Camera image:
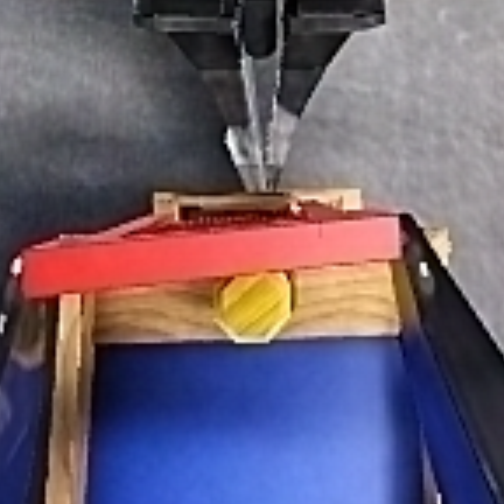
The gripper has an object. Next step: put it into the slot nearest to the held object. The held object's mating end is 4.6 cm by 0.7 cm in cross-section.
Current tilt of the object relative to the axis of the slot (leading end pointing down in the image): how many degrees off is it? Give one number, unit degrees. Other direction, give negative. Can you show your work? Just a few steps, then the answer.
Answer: Leading end at (234, 219)
50 mm back along its center line: (228, 231)
If it were straight, that would be at (223, 211)
The difference has a component of 20.5 px down in the image
At about 4.71 px/mm, that's 20.5 / 4.71 = 4.4 mm
Its top leans asin(4.4 / 50) = 5° that way, so its leading end points up in the image
Answer: -5
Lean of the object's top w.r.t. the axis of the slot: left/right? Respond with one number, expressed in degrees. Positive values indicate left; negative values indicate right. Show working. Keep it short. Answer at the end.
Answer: Leading end at (234, 219)
50 mm back along its center line: (228, 231)
If it were straight, that would be at (223, 211)
The difference has a component of 5.2 px right
At about 4.56 px/mm, that's 5.2 / 4.56 = 1.1 mm
Its top leans asin(1.1 / 50) = 1° that way, so its leading end points left
Answer: -1
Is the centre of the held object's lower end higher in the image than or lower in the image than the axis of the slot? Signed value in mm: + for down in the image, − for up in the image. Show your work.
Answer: Leading end at (234, 219), slot at (257, 215)
Gap along the axis ≈ 8.4 mm
Pushed straight in, it lands at (235, 220)
Its miss has a component of 4.9 px down in the image
Scale that way ≈ 3.5 px/mm
Offset = 4.9 / 3.5 = 1.4 mm
Answer: 1.4
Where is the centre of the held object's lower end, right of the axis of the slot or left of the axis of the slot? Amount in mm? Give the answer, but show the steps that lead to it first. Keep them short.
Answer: Leading end at (234, 219), slot at (257, 215)
Gap along the axis ≈ 8.4 mm
Pushed straight in, it lands at (235, 220)
Its miss has a component of 21.7 px left
Scale that way ≈ 3.39 px/mm
Offset = 21.7 / 3.39 = 6.4 mm
Answer: Left, 6.4 mm
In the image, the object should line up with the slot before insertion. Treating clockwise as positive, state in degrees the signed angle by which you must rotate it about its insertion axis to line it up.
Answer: +4°
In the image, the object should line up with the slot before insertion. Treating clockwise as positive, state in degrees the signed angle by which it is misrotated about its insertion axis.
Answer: -4°
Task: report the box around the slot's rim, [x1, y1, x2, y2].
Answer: [171, 196, 341, 234]
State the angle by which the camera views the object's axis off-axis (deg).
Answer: 3°
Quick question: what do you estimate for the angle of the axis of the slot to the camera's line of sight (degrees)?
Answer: 3°
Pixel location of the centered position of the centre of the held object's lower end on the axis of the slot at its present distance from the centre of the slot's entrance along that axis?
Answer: (257, 214)
